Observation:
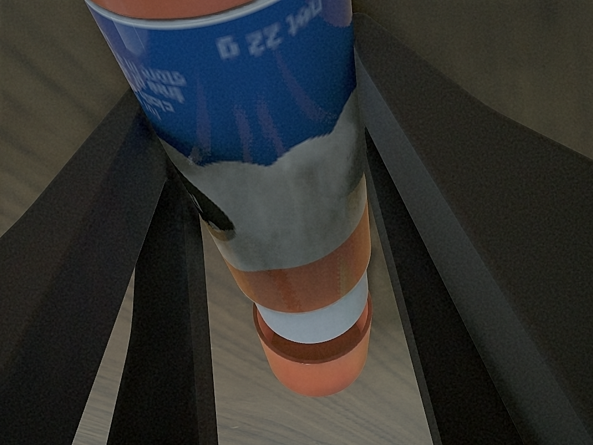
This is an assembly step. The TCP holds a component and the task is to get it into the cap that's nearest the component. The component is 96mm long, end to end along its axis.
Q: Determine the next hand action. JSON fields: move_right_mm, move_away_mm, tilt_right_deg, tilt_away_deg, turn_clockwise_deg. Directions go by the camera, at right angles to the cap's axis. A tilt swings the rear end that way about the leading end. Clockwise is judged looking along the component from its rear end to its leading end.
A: {"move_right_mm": -0.4, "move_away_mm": -0.2, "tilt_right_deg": 4, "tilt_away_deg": 1, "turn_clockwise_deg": 0}
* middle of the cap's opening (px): (312, 306)
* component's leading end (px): (311, 290)
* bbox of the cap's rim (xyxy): [256, 258, 368, 360]
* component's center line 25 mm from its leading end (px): (293, 228)
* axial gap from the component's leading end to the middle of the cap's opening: 7.5 mm
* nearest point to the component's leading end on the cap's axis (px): (310, 291)
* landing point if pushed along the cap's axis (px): (313, 305)
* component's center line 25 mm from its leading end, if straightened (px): (304, 225)
